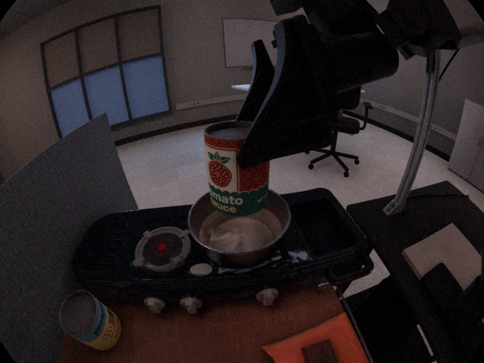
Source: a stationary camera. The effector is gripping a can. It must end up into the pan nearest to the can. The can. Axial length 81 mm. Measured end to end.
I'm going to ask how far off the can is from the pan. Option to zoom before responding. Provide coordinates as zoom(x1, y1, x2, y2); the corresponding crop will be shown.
zoom(170, 80, 350, 260)
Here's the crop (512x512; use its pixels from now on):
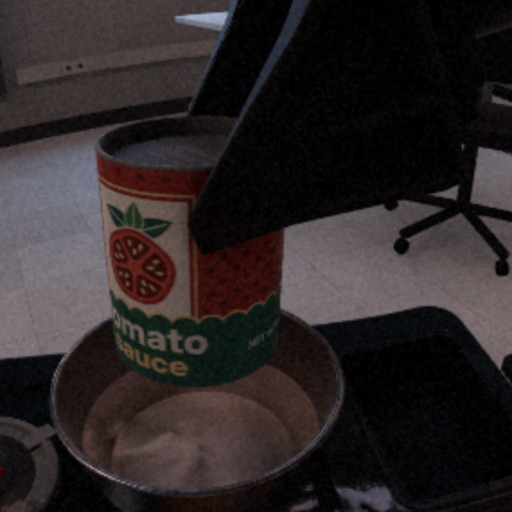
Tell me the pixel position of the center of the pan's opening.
(194, 376)
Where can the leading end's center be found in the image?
(196, 336)
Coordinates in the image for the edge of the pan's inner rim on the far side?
(188, 298)
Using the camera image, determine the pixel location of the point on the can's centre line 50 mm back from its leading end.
(193, 221)
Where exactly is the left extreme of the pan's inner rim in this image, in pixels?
(56, 385)
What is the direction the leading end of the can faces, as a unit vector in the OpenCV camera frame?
[0.01, 0.86, 0.51]
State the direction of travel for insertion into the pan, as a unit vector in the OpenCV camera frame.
[0.05, 0.84, 0.54]
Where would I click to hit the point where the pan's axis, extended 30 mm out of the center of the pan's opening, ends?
(189, 315)
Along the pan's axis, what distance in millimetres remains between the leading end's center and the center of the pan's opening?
12.3 mm
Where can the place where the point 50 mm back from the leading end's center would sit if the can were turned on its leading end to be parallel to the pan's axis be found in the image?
(187, 224)
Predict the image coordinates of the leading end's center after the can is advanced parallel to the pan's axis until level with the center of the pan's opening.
(198, 359)
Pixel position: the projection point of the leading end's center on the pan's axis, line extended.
(192, 352)
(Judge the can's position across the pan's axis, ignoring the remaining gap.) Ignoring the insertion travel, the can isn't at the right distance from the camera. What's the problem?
It's too far from the camera.
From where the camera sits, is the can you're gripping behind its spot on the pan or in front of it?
Behind
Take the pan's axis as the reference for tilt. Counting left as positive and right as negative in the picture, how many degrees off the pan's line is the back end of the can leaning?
-3°
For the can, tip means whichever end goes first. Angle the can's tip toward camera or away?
away
